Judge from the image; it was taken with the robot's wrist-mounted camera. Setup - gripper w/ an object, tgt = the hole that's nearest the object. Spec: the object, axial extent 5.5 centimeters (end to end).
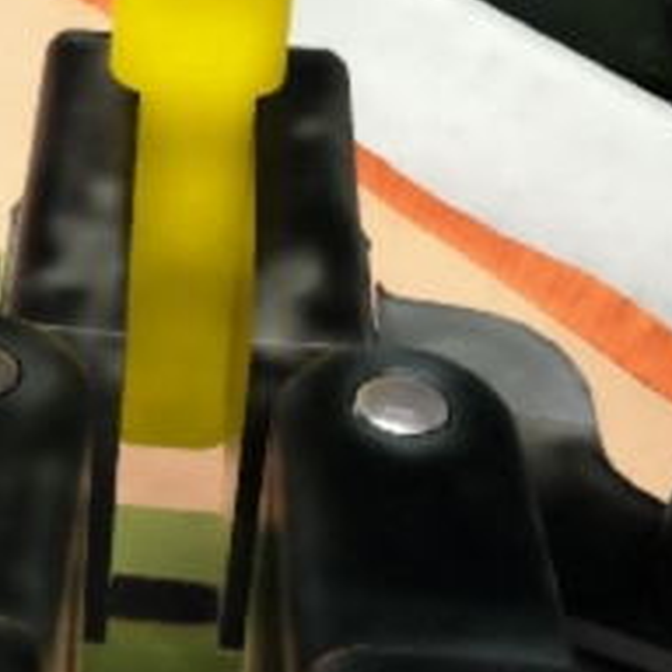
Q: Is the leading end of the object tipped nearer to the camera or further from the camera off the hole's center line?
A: Further

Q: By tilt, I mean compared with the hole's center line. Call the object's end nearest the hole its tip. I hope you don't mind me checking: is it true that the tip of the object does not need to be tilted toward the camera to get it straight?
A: No

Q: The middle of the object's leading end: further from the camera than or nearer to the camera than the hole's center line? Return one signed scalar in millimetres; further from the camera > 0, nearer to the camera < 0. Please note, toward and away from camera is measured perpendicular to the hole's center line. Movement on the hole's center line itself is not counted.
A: +0.1

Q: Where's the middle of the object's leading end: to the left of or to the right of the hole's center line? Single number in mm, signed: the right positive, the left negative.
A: +0.2

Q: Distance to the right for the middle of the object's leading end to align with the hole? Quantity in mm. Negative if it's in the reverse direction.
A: -0.2
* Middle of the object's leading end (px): (166, 425)
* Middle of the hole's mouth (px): (149, 599)
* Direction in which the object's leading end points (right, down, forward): [-0.06, 0.86, 0.51]
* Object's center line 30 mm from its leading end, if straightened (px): (203, 15)
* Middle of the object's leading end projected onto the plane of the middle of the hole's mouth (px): (151, 599)
